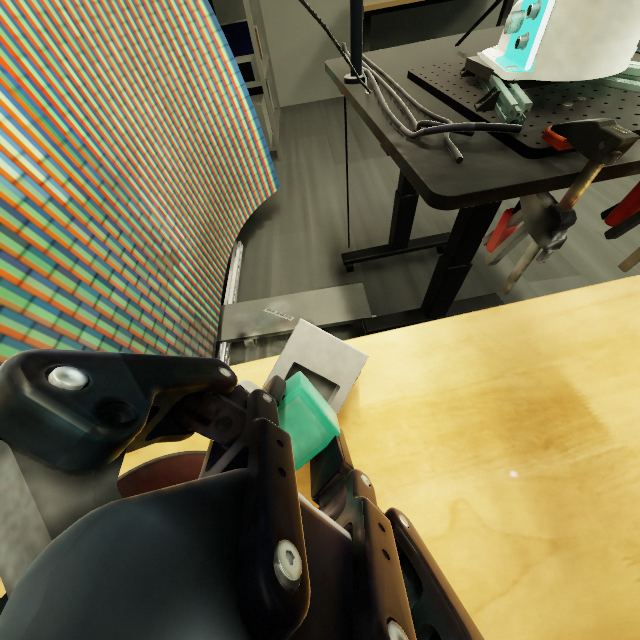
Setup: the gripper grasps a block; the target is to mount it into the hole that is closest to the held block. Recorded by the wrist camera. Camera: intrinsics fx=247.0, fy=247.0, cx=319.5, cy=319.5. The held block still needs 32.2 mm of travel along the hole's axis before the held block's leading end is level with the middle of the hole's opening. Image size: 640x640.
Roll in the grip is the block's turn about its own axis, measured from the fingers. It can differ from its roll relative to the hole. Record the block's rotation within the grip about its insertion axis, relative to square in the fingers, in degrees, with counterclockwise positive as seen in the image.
-10°
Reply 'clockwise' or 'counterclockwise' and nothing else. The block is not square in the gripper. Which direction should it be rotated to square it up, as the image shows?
counterclockwise
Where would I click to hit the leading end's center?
(296, 408)
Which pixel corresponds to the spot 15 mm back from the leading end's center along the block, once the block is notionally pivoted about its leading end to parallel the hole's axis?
(294, 418)
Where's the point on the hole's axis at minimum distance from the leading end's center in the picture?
(303, 412)
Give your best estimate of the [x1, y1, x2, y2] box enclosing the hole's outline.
[269, 360, 340, 430]
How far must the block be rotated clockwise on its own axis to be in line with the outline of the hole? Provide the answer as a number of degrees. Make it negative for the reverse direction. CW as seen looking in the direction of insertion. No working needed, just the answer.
-23
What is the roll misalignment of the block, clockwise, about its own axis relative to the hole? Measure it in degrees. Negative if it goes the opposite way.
23
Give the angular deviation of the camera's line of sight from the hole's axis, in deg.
17
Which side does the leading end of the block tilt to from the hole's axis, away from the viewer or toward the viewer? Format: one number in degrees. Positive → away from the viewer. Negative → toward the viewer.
-3
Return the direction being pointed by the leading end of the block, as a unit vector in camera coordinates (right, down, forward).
[-0.05, -0.05, 1.00]
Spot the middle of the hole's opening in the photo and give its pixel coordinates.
(305, 395)
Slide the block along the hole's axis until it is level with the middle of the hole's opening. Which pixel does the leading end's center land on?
(299, 393)
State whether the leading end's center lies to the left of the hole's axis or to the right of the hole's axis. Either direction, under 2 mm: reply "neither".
left
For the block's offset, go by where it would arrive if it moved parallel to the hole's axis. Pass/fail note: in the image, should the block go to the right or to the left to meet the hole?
To the right
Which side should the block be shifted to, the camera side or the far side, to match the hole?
The far side, 1 mm.
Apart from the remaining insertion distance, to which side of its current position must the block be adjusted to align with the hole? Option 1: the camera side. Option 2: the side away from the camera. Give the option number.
2
